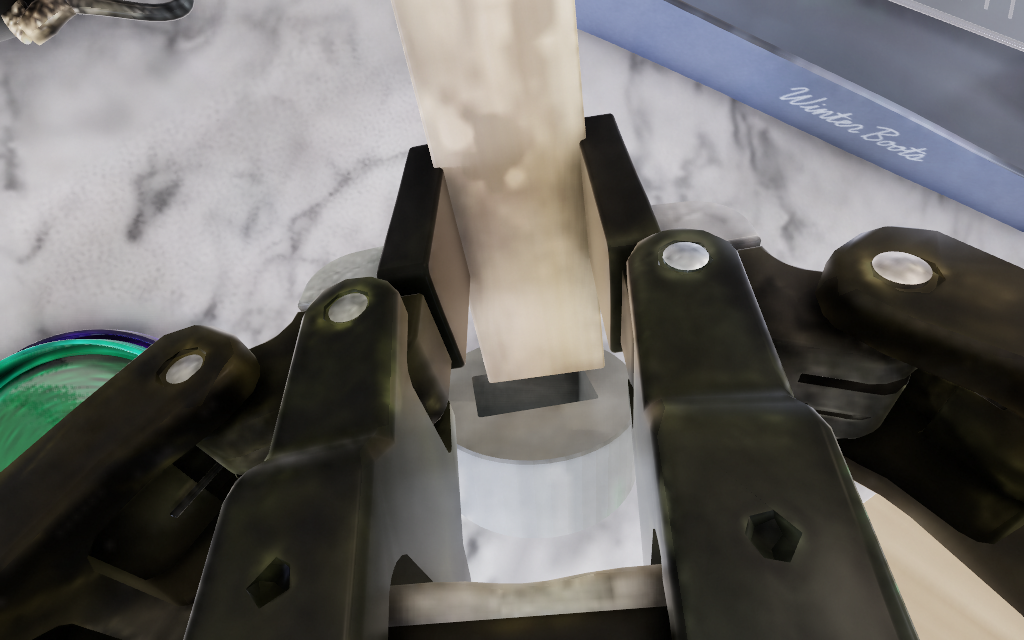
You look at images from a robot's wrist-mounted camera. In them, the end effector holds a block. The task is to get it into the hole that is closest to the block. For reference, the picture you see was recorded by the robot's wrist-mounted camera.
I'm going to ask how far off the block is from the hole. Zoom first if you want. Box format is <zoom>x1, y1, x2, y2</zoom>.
<zoom>280, 0, 820, 540</zoom>
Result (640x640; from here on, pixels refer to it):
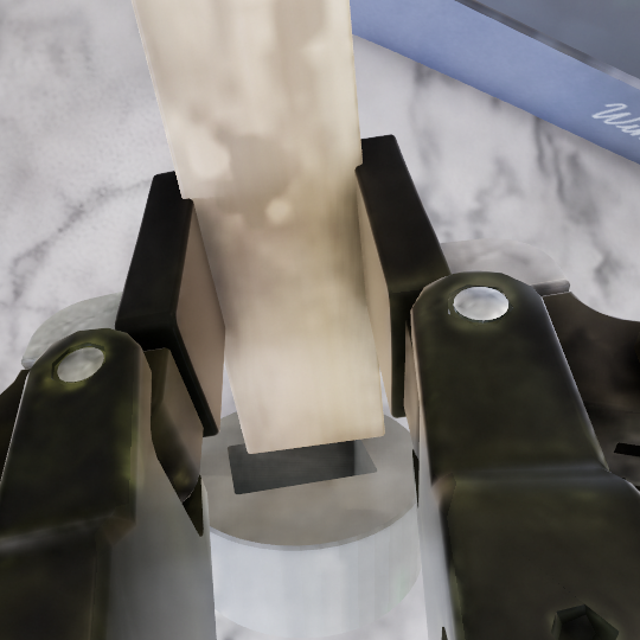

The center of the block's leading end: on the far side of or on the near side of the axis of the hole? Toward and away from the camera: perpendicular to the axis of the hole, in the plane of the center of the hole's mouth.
Far side

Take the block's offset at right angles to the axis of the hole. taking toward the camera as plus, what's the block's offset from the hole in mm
-2 mm

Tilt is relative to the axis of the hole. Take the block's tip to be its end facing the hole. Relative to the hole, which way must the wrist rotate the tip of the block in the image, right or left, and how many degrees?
Left, 5 degrees

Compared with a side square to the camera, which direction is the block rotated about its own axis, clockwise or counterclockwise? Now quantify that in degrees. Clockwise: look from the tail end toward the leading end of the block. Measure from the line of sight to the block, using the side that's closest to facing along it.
2 degrees clockwise

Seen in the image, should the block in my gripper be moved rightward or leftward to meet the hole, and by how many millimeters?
Leftward, 3 mm

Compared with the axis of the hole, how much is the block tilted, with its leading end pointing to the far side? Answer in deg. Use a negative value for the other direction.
7

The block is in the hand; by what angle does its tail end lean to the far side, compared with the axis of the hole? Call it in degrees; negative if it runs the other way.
-7

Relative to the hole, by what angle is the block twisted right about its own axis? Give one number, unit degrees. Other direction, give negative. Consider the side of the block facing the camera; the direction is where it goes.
-10

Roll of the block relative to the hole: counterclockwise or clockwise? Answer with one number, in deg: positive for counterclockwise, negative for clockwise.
-10

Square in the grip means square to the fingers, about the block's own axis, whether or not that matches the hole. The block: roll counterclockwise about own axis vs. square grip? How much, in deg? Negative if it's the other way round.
1

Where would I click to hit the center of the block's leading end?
[313, 421]

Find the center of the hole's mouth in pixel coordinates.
[298, 458]

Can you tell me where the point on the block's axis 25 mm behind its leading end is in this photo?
[294, 306]

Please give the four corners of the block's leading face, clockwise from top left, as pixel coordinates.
[249, 407], [373, 390], [385, 437], [247, 455]

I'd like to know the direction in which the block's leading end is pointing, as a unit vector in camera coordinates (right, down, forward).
[0.17, 0.82, 0.55]

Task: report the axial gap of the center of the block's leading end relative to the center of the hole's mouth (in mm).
7

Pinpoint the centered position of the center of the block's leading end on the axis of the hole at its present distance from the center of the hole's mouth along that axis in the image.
[296, 427]

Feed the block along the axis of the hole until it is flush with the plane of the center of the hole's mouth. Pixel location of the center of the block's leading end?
[315, 452]

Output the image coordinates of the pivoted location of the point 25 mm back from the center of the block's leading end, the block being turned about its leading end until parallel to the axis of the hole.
[307, 297]
